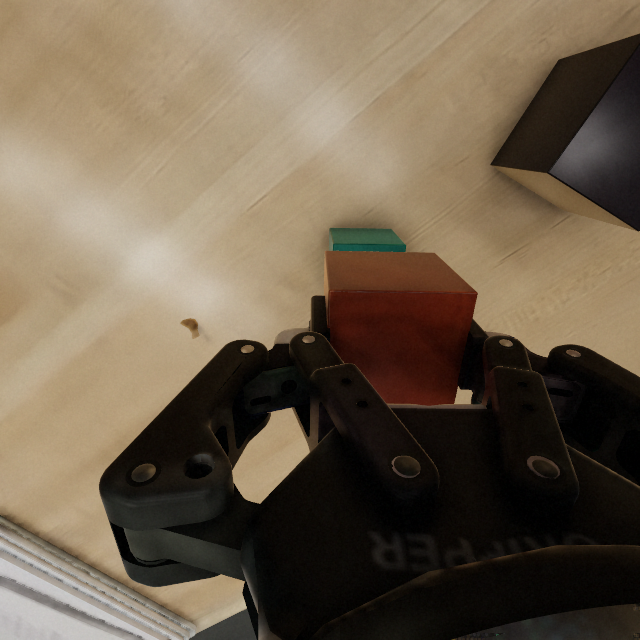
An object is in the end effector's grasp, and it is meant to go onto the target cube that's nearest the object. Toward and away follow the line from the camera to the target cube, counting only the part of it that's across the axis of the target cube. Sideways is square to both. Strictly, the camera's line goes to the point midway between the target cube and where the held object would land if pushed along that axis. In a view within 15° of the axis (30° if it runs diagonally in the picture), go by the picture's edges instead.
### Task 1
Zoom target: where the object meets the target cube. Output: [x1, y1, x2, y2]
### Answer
[270, 180, 530, 440]
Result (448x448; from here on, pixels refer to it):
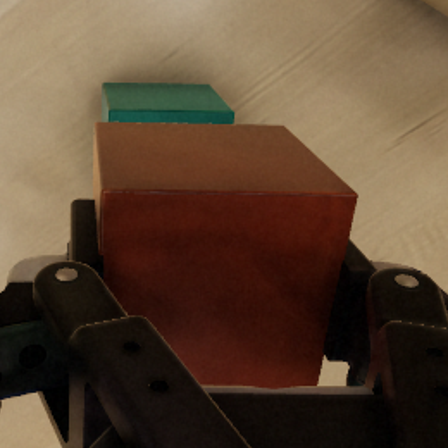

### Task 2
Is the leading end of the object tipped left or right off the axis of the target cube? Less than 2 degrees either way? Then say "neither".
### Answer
neither

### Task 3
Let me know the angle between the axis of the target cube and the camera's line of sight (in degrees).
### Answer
21 degrees

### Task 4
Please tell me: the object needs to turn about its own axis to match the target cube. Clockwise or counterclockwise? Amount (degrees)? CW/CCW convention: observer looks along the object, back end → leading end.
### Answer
0 degrees

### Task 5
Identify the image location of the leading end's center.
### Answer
(181,211)

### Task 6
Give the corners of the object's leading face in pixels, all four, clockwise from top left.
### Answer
(94,121), (285,124), (259,291), (89,289)

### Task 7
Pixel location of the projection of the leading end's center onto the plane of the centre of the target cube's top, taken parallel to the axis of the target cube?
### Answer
(156,146)

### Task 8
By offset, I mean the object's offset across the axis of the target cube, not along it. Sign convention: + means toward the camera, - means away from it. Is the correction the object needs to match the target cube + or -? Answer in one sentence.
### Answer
The correction is -.

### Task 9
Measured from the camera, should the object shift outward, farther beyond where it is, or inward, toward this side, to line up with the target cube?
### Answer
Outward

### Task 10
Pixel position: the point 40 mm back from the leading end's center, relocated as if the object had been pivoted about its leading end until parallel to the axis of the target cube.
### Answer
(209,282)

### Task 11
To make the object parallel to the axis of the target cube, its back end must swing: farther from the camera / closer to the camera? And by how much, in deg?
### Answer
0 degrees

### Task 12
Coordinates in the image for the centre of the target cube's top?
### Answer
(168,171)

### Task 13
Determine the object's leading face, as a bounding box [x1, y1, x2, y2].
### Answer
[89, 121, 285, 291]

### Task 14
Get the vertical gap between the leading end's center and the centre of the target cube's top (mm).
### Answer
58.9 mm
